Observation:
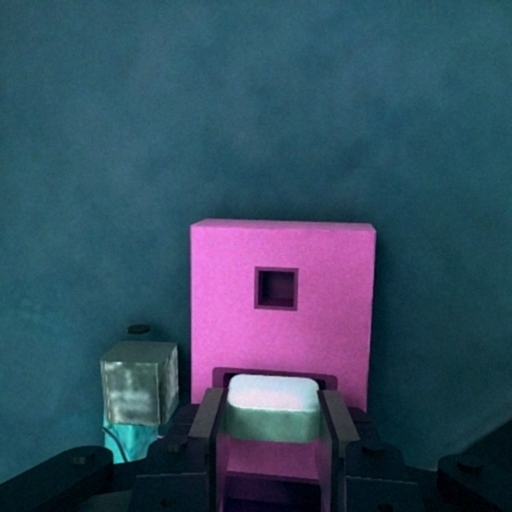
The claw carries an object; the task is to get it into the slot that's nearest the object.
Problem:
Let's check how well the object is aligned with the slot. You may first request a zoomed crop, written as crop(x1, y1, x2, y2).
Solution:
crop(180, 270, 380, 470)
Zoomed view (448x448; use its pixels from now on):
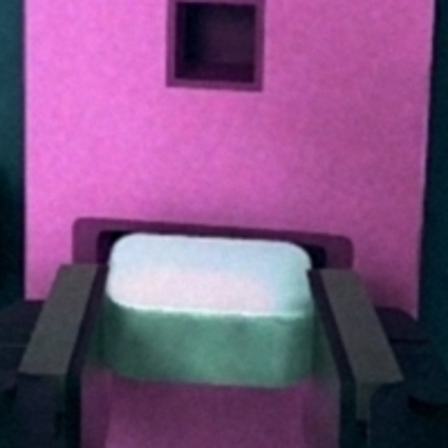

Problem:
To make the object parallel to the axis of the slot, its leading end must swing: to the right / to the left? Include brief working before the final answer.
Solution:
Leading end at [209, 270]
20 mm back along its center line: [207, 339]
If it were straight, that would be at [191, 338]
The difference has a component of 15.5 px to the right
At about 8.21 px/mm, that's 15.5 / 8.21 = 1.9 mm
Its rear end leans asin(1.9 / 20) = 5° that way, so its leading end points to the left
Answer: Right

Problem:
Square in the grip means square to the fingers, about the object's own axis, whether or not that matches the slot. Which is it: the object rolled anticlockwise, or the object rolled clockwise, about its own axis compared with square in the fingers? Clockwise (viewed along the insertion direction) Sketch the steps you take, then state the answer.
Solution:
Across its leading end, its midline runs from [117, 265] to [302, 275]
Square in the fingers, that would run from [117, 267] to [302, 273]
So it's rolled about 2° clockwise
Answer: Clockwise

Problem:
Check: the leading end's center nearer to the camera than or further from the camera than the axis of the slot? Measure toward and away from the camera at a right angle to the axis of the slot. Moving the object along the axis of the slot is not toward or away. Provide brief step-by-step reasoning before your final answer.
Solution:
Leading end at [209, 270], slot at [209, 288]
Gap along the axis ≈ 3.6 mm
Pushed straight in, it lands at [212, 259]
Its miss has a component of 28.7 px nearer to the camera
Scale that way ≈ 6.54 px/mm
Offset = 28.7 / 6.54 = 4.4 mm
Answer: Nearer

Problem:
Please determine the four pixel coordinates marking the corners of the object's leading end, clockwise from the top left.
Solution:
[118, 232], [304, 242], [300, 308], [115, 297]

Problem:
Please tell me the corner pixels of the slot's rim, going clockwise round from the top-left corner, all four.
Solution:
[97, 228], [327, 245], [322, 349], [96, 330]

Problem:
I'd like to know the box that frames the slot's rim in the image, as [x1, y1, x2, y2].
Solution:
[96, 228, 327, 349]

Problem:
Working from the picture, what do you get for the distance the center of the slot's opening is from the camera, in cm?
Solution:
17.3 cm

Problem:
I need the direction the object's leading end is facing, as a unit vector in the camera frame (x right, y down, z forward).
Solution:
[0.04, -0.17, 0.98]

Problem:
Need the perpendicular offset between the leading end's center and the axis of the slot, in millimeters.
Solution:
4.4
